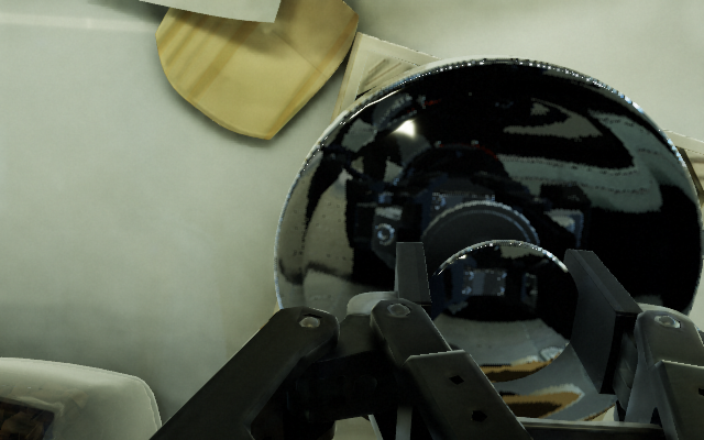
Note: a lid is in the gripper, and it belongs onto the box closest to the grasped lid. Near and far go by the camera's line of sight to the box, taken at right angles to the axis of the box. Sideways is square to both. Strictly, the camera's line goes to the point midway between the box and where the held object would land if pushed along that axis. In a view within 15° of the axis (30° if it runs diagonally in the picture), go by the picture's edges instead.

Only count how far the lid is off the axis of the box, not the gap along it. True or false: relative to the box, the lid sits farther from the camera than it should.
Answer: False
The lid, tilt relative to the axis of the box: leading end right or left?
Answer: Right
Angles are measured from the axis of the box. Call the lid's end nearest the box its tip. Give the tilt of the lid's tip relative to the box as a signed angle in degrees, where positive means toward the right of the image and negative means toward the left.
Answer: +4°
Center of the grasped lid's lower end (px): (475, 256)
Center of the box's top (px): (483, 277)
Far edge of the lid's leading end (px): (555, 400)
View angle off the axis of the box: 27 degrees
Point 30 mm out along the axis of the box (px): (505, 317)
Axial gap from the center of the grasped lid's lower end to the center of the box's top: 11 mm
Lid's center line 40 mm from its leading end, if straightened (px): (507, 312)
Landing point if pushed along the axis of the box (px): (469, 244)
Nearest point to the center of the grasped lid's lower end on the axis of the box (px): (490, 289)
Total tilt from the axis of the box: 4 degrees
